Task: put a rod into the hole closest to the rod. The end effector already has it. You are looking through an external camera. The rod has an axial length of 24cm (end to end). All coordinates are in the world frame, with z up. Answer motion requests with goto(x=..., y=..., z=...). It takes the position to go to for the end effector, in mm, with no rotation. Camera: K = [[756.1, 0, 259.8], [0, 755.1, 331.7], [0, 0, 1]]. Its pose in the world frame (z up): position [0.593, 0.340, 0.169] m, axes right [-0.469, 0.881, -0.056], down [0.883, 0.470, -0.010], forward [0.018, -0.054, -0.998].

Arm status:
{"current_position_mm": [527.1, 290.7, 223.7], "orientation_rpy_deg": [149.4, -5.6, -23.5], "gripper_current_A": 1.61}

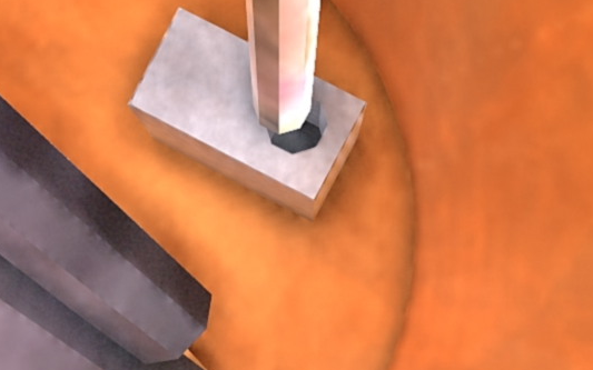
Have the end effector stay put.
goto(x=527.1, y=290.7, z=223.7)
